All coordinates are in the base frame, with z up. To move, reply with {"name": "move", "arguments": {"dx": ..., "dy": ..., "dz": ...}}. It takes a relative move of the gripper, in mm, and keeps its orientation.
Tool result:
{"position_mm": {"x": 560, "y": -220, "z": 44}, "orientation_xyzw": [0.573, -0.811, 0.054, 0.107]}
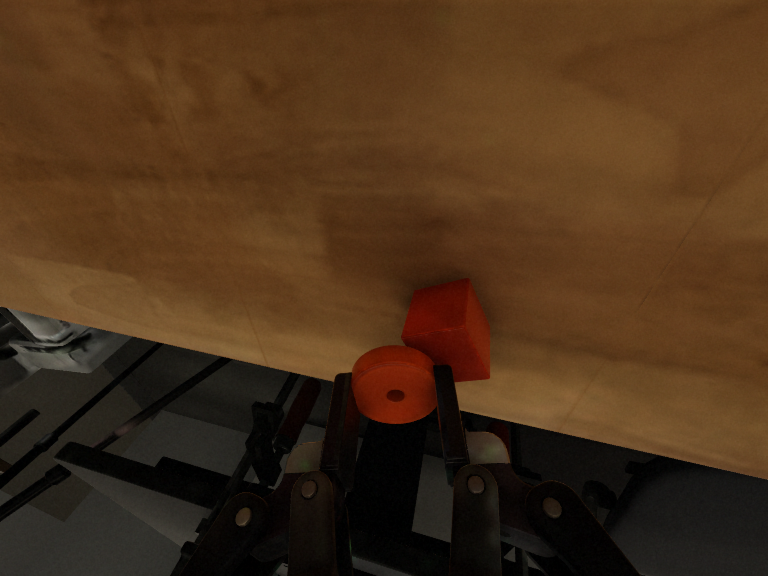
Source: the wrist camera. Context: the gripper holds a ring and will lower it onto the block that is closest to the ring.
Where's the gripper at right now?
{"x": 560, "y": -220, "z": 44}
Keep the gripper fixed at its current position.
{"name": "move", "arguments": {"dx": 0, "dy": 0, "dz": 0}}
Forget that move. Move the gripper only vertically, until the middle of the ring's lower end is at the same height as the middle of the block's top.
{"name": "move", "arguments": {"dx": 0, "dy": 0, "dz": -9}}
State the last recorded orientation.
[0.573, -0.811, 0.054, 0.107]
